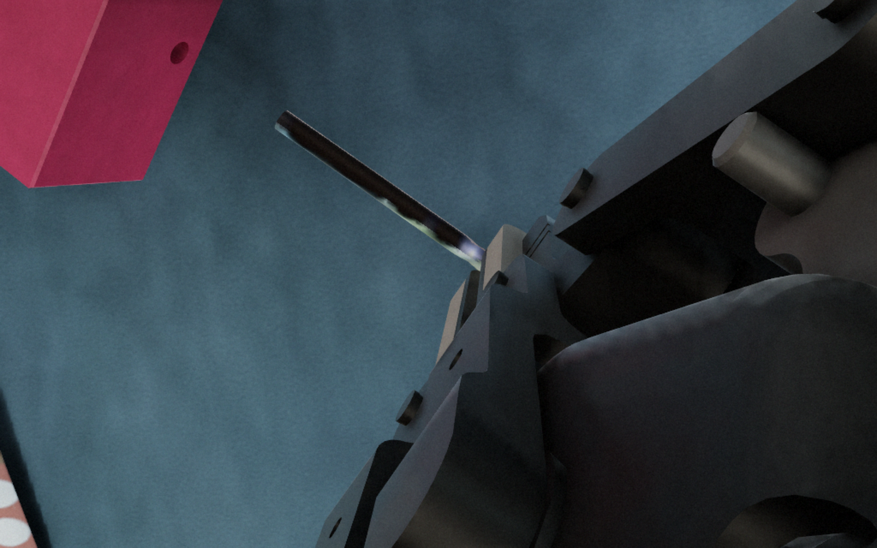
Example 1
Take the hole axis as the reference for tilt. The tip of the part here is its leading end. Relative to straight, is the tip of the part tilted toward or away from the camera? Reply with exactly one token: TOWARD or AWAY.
TOWARD
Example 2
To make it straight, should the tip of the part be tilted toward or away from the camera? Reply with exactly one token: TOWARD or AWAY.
AWAY
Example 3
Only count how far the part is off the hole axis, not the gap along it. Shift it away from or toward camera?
Away
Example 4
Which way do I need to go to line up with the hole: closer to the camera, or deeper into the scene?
Deeper into the scene.
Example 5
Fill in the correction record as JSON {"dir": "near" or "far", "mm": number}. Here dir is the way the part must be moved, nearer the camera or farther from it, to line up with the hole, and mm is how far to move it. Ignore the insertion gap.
{"dir": "far", "mm": 3.3}
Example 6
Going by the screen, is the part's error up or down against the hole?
The error is up on the screen.
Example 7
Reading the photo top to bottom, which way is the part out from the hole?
Toward the top
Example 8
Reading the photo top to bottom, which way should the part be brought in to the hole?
Toward the bottom
